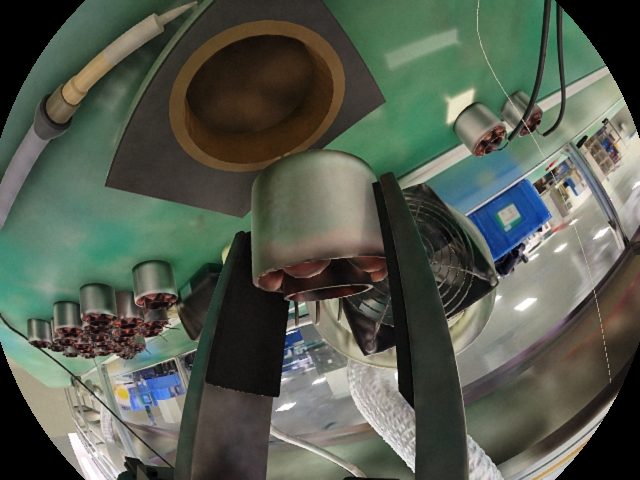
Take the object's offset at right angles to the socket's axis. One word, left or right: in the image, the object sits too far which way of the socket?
right
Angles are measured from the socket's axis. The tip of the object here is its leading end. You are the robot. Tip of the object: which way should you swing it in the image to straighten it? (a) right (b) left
b
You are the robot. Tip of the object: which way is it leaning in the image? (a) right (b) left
a
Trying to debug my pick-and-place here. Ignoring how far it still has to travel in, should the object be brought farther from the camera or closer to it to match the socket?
Closer
